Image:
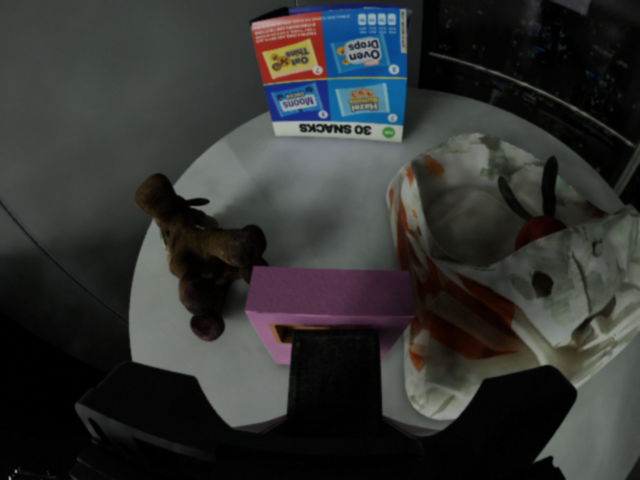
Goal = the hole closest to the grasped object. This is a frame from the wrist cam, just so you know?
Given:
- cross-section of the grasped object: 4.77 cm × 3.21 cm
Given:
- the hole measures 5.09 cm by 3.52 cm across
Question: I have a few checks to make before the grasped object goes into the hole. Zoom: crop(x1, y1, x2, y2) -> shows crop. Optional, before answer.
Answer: crop(190, 240, 430, 480)
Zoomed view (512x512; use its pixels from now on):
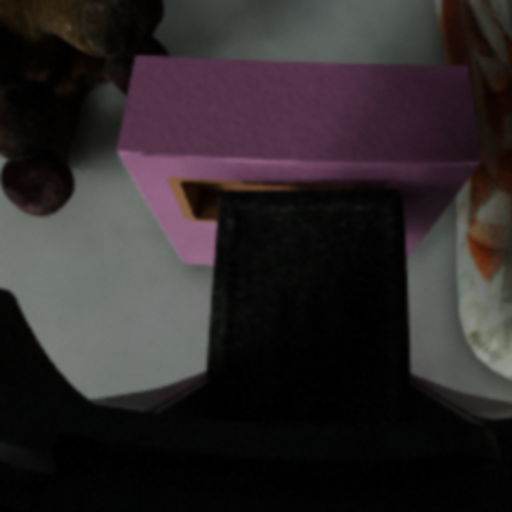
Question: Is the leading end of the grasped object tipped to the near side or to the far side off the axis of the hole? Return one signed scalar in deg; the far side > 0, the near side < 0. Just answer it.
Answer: -1
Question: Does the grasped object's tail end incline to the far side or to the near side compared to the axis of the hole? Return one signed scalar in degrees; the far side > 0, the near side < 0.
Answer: 1
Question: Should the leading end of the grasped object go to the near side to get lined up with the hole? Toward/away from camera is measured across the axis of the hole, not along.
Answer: no
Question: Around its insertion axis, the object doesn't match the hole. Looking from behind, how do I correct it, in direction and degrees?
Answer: Clockwise by 5°
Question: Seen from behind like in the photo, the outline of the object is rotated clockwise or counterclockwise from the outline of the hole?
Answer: counterclockwise
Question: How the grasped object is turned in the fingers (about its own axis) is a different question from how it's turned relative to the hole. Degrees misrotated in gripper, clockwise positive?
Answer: -2°
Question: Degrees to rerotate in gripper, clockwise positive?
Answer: +2°
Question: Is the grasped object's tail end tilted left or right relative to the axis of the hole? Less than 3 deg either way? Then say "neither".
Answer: neither
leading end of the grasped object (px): (312, 207)
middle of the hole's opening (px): (272, 206)
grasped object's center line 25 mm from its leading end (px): (311, 294)
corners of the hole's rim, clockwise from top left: (179, 180), (365, 188), (351, 225), (195, 219)
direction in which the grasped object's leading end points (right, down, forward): [0.03, -0.78, 0.62]
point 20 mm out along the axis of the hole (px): (269, 271)
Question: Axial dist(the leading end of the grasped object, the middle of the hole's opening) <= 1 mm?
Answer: no
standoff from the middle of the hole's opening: 3.3 mm
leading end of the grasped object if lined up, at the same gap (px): (271, 216)
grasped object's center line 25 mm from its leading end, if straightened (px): (310, 293)
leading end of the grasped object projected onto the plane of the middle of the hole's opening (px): (312, 196)
